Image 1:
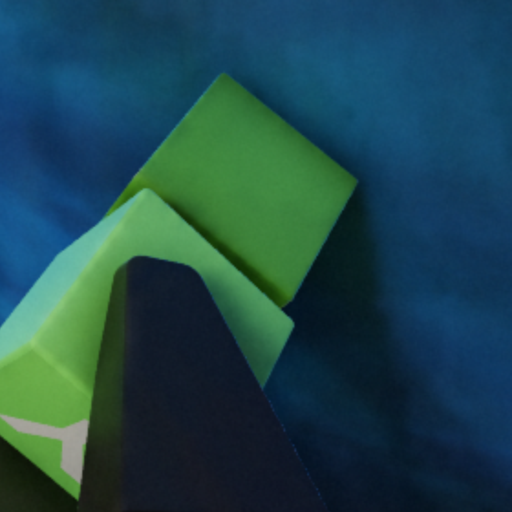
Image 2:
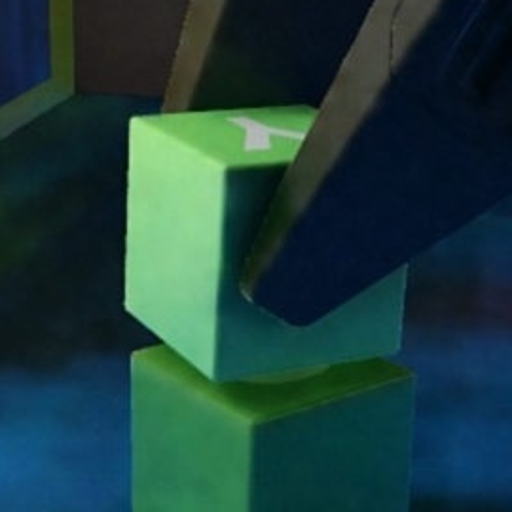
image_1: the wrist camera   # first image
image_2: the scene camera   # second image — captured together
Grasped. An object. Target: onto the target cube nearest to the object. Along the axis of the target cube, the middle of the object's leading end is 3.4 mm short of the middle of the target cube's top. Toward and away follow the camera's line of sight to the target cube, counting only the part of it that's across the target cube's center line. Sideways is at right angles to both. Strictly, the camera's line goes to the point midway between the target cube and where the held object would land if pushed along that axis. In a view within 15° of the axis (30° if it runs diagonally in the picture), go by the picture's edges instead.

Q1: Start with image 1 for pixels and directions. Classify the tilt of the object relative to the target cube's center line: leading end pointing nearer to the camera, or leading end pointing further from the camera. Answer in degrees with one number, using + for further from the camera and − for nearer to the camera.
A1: -1
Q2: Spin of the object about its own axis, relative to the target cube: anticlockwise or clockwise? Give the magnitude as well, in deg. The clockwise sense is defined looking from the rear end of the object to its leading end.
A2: clockwise, 9 degrees
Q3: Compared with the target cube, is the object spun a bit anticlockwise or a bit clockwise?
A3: clockwise
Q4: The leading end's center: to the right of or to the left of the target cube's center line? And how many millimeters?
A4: right, 0.2 mm
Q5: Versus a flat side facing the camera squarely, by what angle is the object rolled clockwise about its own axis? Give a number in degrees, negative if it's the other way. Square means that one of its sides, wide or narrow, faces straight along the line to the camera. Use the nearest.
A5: 16
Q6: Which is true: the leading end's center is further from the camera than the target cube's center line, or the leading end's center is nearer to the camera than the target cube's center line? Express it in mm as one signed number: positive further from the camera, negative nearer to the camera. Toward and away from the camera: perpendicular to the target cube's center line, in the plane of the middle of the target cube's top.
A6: -3.2
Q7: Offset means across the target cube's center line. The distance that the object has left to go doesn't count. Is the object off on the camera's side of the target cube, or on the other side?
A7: the camera's side
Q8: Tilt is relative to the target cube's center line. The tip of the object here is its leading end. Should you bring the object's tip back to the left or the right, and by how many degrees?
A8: The right, 2°
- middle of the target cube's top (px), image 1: (172, 279)
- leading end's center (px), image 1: (170, 285)
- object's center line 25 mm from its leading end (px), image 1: (87, 413)
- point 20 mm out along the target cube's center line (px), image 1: (108, 372)
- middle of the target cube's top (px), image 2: (272, 360)
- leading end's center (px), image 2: (258, 331)
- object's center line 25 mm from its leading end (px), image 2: (267, 165)
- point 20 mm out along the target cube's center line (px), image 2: (275, 228)
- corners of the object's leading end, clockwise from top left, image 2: (122, 310), (295, 287), (401, 354), (213, 385)
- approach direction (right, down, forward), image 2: [-0.01, 0.95, 0.30]
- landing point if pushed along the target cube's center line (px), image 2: (257, 353)
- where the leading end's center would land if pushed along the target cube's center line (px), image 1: (180, 270)
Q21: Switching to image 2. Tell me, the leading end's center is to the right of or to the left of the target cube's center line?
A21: left
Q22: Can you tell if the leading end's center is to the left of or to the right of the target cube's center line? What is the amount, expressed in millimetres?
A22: left, 2.1 mm
